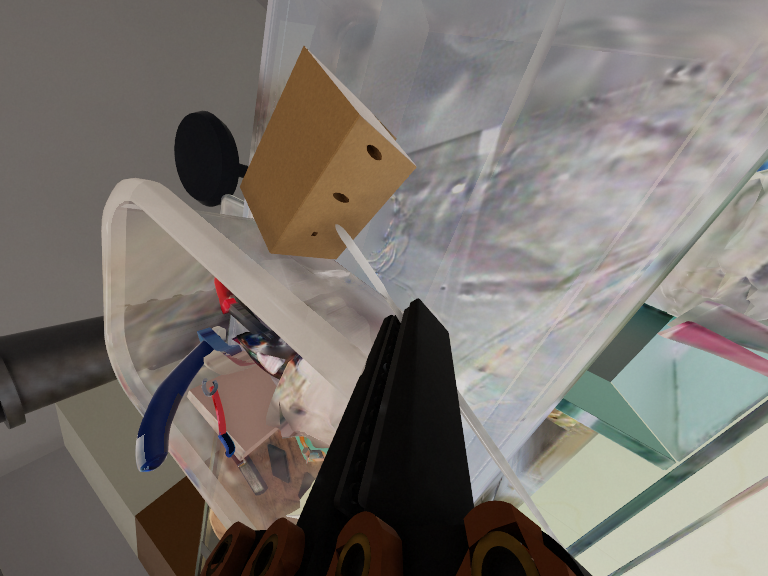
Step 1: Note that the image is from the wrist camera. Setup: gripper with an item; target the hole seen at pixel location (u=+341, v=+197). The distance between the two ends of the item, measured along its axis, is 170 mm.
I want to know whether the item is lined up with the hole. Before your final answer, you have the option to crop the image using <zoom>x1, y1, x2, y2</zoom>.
<zoom>260, 160, 370, 270</zoom>
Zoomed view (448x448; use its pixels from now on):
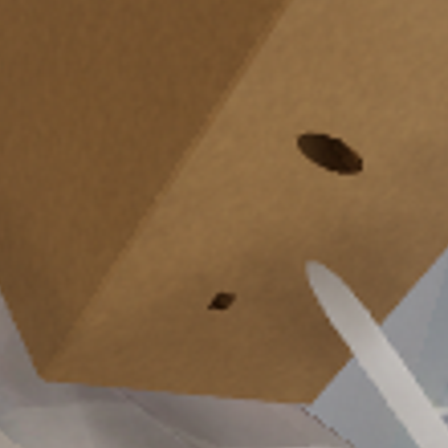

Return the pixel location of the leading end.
(313, 263)

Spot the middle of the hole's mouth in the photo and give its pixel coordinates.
(331, 154)

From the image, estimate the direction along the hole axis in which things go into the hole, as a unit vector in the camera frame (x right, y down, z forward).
[-0.50, -0.81, 0.31]

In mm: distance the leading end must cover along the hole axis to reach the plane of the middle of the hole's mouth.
8.5 mm

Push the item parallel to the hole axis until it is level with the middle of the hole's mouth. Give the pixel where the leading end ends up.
(277, 203)

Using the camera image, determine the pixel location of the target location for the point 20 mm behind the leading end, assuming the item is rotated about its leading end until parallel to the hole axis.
(407, 419)

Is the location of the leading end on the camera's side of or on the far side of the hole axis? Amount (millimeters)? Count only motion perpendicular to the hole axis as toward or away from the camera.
far side, 1.9 mm

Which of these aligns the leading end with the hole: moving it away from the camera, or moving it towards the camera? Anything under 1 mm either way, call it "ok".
towards

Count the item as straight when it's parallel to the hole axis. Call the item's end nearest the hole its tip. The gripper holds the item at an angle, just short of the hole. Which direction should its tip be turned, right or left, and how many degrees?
Right, 3 degrees

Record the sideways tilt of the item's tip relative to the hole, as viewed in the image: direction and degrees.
Left, 3°

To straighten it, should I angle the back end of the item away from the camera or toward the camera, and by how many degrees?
Toward the camera, 17 degrees
